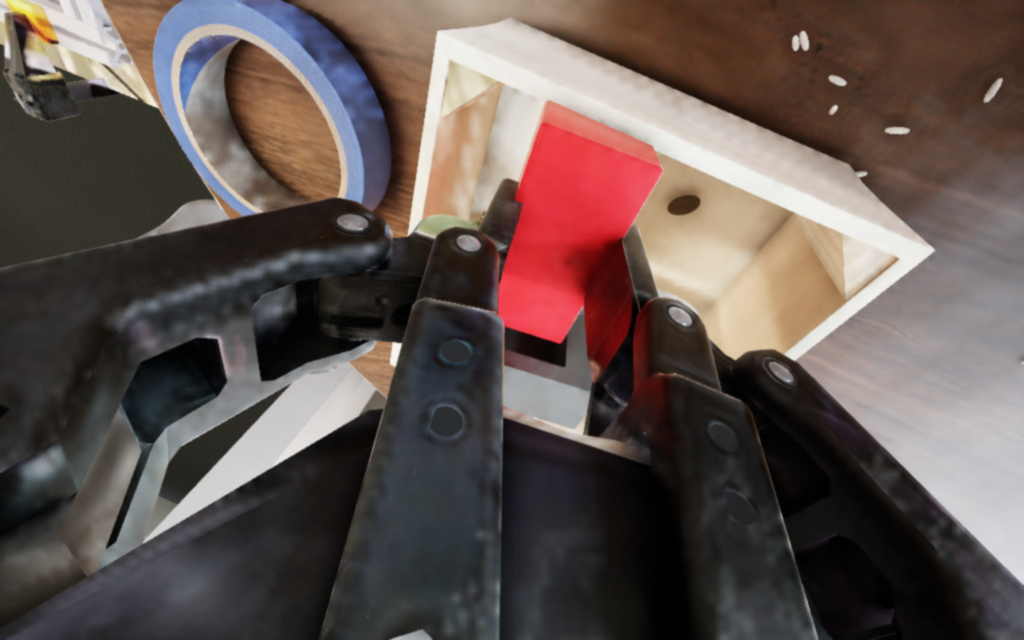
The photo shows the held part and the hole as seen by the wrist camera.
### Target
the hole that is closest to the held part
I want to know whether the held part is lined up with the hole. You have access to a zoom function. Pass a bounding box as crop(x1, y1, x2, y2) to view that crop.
crop(340, 60, 690, 410)
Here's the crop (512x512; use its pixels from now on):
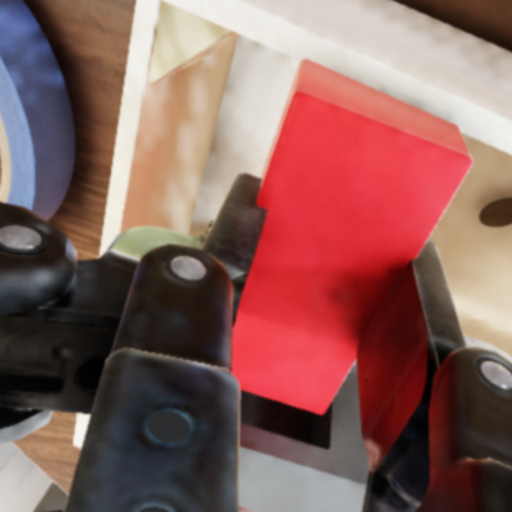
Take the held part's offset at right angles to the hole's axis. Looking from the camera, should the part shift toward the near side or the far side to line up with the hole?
Near side
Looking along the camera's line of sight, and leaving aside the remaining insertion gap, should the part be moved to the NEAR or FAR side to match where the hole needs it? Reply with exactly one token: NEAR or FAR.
NEAR
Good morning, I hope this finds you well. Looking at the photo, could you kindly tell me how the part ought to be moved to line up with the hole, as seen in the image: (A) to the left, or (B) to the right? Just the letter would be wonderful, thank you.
B
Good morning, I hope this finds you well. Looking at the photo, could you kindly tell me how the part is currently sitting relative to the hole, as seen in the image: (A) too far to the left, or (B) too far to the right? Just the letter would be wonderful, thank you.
A
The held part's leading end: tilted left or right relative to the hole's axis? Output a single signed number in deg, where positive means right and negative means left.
-0.9
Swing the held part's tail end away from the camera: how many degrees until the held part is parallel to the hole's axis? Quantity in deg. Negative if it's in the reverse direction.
-0.5
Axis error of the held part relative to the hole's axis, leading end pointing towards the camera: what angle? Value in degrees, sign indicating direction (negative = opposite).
0.5
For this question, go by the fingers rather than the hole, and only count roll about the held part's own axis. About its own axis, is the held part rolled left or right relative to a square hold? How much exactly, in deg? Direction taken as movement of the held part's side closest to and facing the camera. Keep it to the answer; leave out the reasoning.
1.5° right
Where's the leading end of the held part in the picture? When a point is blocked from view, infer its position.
[267, 355]
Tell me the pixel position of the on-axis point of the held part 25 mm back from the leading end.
[306, 268]
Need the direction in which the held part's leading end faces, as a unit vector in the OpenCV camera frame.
[-0.30, 0.68, 0.66]
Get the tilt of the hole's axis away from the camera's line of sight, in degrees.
48.6
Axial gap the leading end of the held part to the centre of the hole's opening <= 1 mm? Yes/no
No
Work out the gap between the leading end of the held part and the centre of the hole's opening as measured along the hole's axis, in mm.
3.8
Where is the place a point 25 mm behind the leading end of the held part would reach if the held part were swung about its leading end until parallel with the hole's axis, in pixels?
[304, 268]
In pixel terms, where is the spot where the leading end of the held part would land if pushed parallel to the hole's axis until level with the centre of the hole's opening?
[262, 367]
